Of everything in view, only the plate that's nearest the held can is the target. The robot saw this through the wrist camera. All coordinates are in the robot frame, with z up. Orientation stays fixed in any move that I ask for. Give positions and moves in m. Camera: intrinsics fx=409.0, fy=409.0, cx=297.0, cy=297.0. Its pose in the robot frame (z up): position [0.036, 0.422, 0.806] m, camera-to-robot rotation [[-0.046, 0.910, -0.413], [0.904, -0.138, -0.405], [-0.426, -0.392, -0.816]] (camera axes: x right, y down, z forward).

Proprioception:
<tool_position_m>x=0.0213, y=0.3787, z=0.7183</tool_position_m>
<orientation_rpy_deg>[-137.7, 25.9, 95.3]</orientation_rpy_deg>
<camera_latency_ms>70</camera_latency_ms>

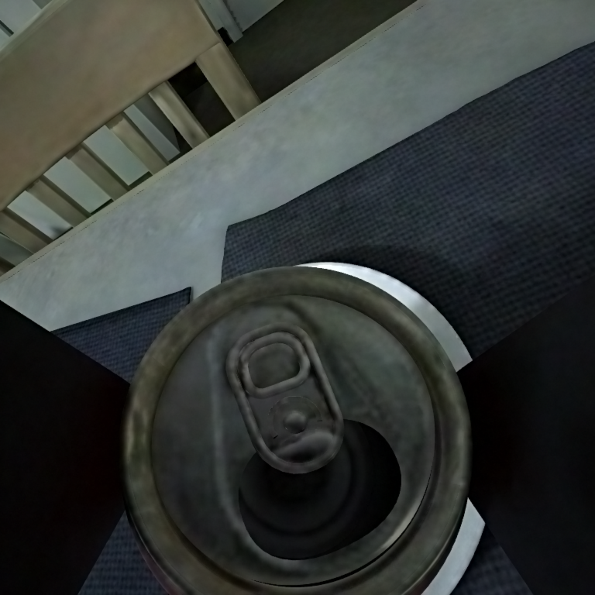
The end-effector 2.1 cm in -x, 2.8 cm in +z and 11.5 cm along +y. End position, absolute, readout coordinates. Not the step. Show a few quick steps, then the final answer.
Now at x=0.0213, y=0.3787, z=0.7183
Move by x=-0.0210, y=0.1150, z=0.0280
x: 0.0213 - 0.0210 = 0.0003
y: 0.3787 + 0.1150 = 0.4937
z: 0.7183 + 0.0280 = 0.7463
Answer: x=0.0003, y=0.4937, z=0.7463
